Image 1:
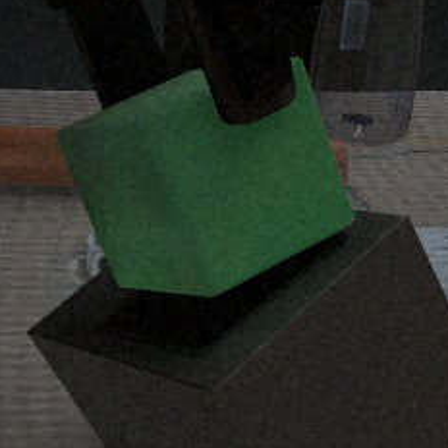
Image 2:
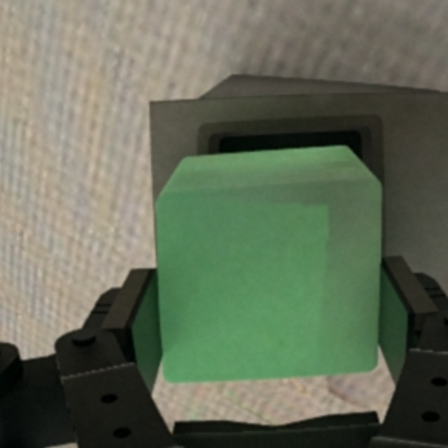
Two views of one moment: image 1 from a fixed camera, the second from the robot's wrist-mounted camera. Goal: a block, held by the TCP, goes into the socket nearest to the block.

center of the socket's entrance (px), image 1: [216, 283]
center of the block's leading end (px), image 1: [234, 255]
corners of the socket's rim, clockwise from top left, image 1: [103, 324], [224, 223], [335, 240], [206, 354]
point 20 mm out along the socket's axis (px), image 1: [185, 229]
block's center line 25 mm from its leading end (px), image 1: [205, 176]
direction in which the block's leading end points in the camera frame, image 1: [0.30, 0.88, 0.37]
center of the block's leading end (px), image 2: [263, 229]
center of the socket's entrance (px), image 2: [286, 208]
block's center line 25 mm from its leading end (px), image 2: [265, 256]
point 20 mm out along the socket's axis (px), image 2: [285, 213]
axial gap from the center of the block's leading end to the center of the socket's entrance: 6.9 mm
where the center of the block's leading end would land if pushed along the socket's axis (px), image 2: [264, 227]
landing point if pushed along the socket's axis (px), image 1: [245, 274]
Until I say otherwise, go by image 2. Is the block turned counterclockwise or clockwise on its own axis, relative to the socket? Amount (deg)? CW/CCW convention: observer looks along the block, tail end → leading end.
1 degree counterclockwise
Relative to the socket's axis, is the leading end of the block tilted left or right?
left
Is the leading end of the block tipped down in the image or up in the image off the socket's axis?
up
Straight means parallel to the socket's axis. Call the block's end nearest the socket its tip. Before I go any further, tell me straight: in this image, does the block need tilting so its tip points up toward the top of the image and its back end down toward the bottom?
No
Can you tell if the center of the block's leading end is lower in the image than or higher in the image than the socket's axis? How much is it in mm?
6.4 mm lower
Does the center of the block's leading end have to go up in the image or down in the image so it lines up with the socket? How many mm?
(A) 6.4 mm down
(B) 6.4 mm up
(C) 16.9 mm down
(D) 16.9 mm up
B
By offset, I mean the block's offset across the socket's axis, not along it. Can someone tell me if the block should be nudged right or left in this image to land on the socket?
It should be nudged right.
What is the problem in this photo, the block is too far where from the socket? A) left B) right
A
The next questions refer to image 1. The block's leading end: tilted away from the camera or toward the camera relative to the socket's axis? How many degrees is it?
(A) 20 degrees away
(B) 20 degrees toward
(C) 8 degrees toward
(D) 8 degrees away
C
